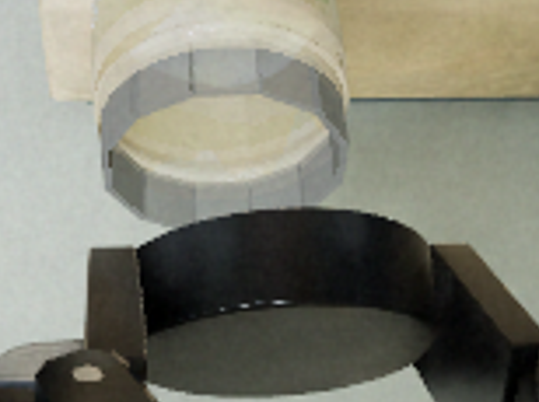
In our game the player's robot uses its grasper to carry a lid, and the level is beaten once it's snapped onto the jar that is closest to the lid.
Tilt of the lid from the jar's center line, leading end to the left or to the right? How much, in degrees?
0°
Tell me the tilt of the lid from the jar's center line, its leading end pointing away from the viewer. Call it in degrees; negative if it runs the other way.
-9
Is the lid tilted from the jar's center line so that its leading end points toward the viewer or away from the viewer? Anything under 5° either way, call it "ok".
Toward
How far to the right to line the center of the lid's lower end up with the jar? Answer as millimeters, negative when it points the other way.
-7
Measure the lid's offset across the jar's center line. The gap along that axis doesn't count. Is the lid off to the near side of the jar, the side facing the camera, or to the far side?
near
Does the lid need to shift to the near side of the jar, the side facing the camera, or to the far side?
far
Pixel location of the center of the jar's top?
(225, 168)
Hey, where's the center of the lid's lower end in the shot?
(275, 271)
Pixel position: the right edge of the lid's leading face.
(429, 259)
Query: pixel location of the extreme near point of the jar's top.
(217, 88)
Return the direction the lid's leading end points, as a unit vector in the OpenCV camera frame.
[0.00, -0.85, 0.53]
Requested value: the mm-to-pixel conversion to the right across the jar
5.9
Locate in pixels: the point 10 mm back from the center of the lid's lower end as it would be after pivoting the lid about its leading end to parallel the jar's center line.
(279, 328)
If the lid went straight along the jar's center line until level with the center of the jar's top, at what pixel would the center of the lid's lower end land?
(266, 157)
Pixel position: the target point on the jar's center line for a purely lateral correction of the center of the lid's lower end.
(230, 282)
